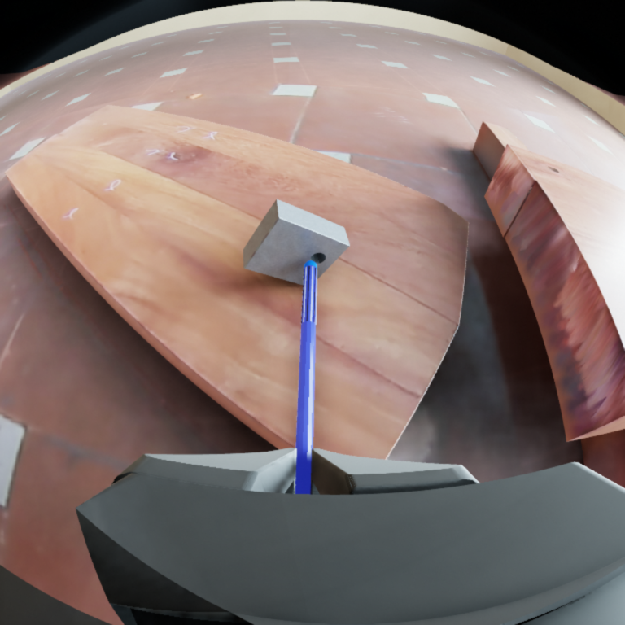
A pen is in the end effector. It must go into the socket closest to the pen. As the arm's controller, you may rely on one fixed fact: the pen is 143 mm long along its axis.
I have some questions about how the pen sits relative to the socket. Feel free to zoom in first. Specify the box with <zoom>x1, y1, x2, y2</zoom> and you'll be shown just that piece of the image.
<zoom>260, 230, 360, 330</zoom>
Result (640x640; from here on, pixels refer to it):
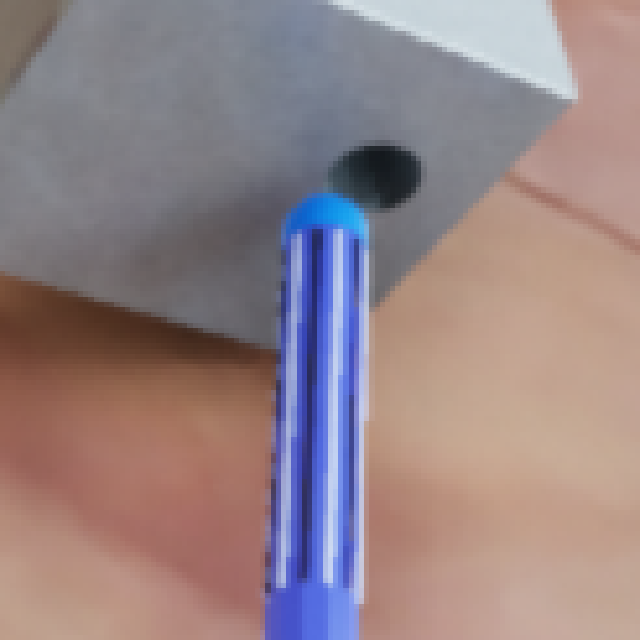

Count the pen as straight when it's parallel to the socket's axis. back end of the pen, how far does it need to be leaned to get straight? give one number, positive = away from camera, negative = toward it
+3°

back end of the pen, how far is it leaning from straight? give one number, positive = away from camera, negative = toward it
-3°

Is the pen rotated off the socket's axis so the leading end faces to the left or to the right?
right

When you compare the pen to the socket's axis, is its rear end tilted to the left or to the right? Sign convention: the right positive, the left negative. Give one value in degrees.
-10

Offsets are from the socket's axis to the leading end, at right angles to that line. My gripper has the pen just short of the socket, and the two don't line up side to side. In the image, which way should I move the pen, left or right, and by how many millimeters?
Right, 4 mm

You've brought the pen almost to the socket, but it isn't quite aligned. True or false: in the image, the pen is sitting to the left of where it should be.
True

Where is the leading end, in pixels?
(326, 214)

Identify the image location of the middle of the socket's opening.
(373, 179)

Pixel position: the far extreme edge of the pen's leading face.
(332, 242)

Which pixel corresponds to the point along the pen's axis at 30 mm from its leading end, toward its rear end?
(315, 523)

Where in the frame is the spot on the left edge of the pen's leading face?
(284, 218)

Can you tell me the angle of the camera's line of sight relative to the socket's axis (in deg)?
48°

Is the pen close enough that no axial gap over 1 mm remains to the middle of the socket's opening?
no

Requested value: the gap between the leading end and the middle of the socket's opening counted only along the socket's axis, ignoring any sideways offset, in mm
3 mm

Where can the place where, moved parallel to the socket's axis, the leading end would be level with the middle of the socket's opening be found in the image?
(320, 183)

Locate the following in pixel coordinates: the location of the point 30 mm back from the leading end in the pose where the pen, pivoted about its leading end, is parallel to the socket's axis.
(387, 525)
